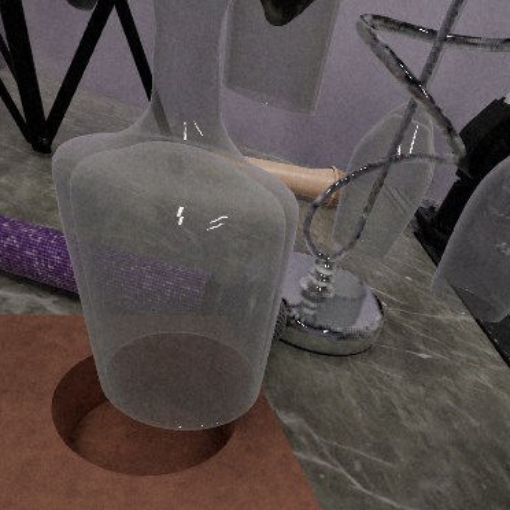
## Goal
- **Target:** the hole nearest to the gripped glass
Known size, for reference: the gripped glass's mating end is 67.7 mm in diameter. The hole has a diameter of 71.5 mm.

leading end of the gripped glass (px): x=184, y=374
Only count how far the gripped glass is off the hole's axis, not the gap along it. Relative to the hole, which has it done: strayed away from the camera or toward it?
away
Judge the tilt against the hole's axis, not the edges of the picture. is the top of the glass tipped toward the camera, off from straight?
no
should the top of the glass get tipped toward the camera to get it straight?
yes
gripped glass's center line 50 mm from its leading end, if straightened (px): x=193, y=259
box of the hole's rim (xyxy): [51, 344, 238, 475]
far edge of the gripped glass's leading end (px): x=184, y=331
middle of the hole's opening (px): x=152, y=400
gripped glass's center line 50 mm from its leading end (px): x=185, y=253
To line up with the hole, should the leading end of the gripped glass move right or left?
left
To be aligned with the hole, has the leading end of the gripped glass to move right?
no
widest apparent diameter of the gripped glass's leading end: 161 px
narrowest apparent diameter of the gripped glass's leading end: 100 px
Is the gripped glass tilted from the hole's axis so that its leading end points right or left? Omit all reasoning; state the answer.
right
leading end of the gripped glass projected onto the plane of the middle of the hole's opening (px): x=184, y=380
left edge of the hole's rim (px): x=53, y=394
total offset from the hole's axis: 18.7 mm
